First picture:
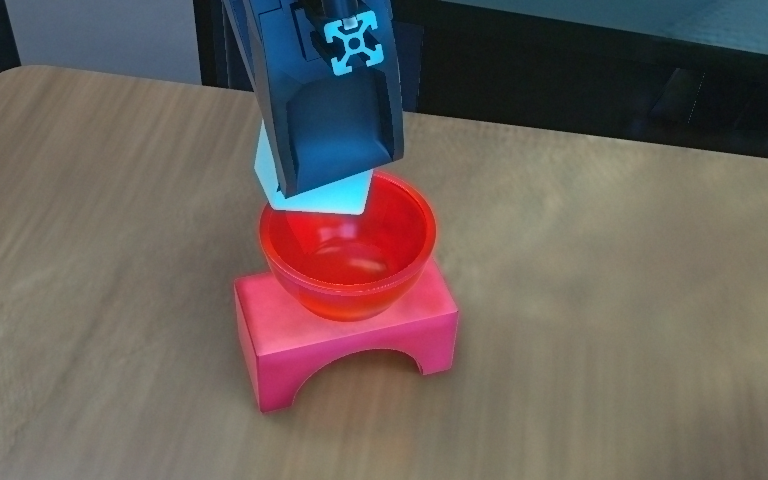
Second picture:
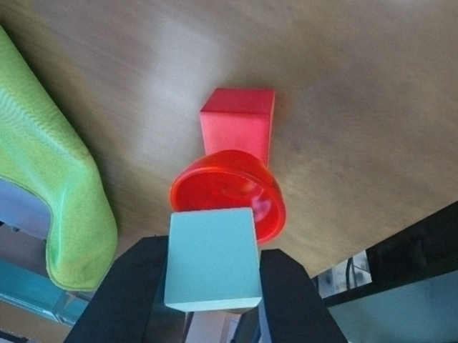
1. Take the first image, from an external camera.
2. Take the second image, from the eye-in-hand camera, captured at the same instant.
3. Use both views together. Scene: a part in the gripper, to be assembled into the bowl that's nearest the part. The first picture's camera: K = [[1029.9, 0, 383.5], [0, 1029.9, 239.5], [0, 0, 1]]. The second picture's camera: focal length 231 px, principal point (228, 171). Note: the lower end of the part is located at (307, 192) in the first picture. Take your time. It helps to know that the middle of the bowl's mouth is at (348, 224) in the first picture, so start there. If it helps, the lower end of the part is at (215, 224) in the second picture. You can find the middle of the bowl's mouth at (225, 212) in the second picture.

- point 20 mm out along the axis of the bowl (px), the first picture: (349, 168)
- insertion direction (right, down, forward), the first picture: [-0.04, 0.70, 0.72]
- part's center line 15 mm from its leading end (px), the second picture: (216, 273)
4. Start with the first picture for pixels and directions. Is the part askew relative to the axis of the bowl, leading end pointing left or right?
left
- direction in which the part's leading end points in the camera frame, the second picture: [-0.06, -0.82, 0.56]
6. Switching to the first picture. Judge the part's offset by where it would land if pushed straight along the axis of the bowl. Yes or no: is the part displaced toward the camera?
Yes
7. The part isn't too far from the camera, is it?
No, it isn't.
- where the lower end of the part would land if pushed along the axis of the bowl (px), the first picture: (307, 230)
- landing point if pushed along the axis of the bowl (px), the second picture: (225, 193)
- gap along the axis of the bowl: 14 mm
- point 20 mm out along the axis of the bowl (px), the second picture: (211, 258)
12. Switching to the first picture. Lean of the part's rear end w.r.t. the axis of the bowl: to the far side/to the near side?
far side
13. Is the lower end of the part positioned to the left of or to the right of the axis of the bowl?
left
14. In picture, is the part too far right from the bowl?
No
